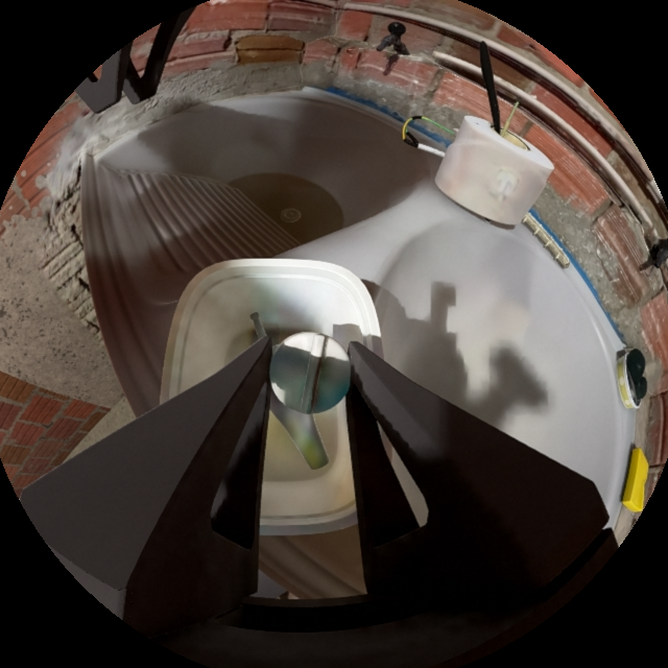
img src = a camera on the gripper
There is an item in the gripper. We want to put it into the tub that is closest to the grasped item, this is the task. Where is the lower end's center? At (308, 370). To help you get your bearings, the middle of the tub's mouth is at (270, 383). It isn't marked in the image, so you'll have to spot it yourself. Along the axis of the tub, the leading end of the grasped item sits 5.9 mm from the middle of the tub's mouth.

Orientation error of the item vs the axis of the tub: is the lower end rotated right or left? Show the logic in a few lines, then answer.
Lower end at (308, 370)
10 mm back along its center line: (311, 373)
If it were straight, that would be at (310, 362)
The difference has a component of 1.8 px right
At about 3.19 px/mm, that's 1.8 / 3.19 = 0.6 mm
Its rear end leans asin(0.6 / 10) = 3° that way, so its lower end points left
Answer: Left
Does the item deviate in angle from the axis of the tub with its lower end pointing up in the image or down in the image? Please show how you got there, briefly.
Lower end at (308, 370)
10 mm back along its center line: (311, 373)
If it were straight, that would be at (310, 362)
The difference has a component of 10.1 px down in the image
At about 3.08 px/mm, that's 10.1 / 3.08 = 3.3 mm
Its rear end leans asin(3.3 / 10) = 19° that way, so its lower end points up in the image
Answer: Up
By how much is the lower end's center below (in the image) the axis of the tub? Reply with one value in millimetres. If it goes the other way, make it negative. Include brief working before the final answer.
Lower end at (308, 370), tub at (270, 383)
Gap along the axis ≈ 5.9 mm
Pushed straight in, it lands at (307, 374)
Its miss has a component of 10.8 px up in the image
Scale that way ≈ 2.62 px/mm
Offset = 10.8 / 2.62 = 4.1 mm
Answer: -4.1
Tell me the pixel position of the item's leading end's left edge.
(269, 368)
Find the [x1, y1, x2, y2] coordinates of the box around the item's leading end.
[269, 332, 345, 408]
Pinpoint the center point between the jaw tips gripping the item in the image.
(309, 354)
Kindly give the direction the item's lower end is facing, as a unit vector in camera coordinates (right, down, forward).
[-0.21, 0.06, 0.97]
